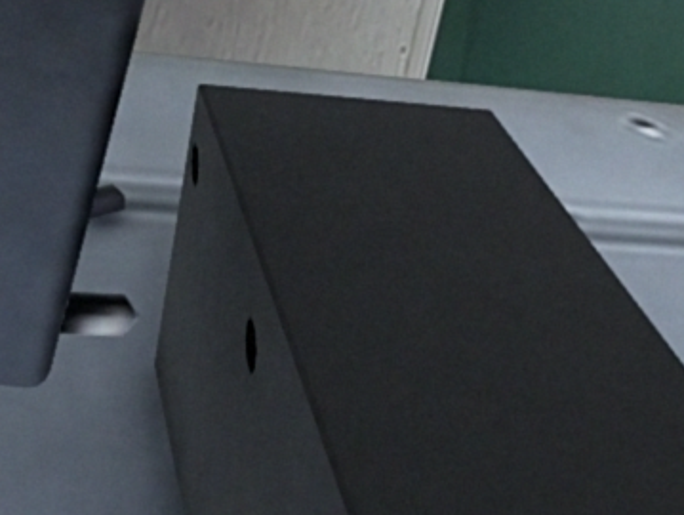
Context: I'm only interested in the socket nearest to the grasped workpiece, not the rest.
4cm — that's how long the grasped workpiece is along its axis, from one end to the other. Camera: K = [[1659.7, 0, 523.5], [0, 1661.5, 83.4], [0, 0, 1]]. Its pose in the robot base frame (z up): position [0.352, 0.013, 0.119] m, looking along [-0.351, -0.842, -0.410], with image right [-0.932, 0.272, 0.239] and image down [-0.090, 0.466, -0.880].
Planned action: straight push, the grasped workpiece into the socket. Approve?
Not yet. Tilt the grasped workpiece's tail end 2° down in the image, pivoting on its leading end. Shift the grasped workpiece 2 mm down in the image and 4 mm toward the camera. Then guide it straight in.
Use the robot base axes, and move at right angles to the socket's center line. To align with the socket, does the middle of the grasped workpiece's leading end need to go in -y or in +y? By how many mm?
+y, 4 mm
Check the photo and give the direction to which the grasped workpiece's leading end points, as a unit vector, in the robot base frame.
[-1.00, 0.02, -0.03]
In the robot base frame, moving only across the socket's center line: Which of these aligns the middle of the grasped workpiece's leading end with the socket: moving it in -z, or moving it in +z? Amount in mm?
0 mm
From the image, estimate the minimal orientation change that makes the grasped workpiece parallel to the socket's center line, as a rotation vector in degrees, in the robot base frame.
[0, 2, 1]
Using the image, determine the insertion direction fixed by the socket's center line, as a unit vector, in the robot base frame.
[-1.00, 0.00, 0.00]
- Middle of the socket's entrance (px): [250, 345]
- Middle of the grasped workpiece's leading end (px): [140, 316]
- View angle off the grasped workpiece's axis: 82°
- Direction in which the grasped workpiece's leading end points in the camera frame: [0.93, 0.13, 0.35]
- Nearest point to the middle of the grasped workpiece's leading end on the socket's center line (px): [145, 341]
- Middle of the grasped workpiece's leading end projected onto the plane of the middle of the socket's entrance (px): [244, 321]
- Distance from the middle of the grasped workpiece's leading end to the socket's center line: 4 mm
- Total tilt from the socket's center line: 2°
